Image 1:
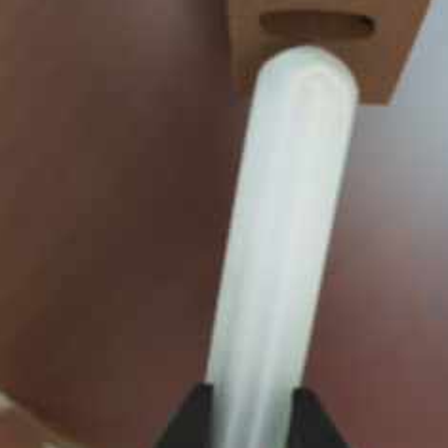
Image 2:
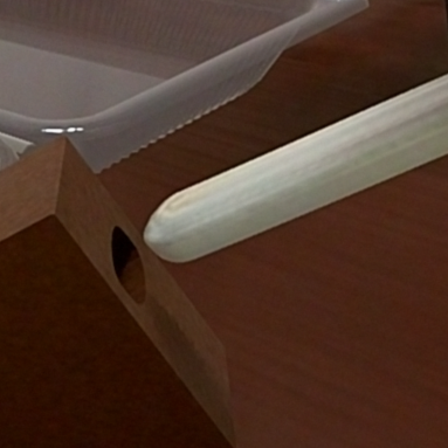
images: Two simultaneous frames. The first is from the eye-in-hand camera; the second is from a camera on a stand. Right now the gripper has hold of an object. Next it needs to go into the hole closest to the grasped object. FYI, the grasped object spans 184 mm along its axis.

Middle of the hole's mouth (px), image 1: [316, 25]
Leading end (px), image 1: [314, 50]
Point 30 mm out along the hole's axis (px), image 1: [305, 189]
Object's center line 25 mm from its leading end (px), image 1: [287, 188]
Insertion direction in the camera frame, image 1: [0.09, -0.97, 0.21]
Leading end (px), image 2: [149, 240]
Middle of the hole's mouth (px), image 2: [128, 265]
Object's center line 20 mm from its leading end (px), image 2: [251, 196]
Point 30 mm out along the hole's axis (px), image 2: [281, 191]
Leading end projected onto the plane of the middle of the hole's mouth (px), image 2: [120, 254]
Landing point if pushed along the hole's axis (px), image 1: [316, 18]

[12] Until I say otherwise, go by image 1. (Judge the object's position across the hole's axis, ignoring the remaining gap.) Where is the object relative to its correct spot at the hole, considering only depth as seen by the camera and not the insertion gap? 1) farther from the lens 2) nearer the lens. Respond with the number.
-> 2

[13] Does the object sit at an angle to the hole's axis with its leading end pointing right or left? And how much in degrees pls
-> 6° right

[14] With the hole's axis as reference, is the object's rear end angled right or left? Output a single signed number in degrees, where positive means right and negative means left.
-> -6
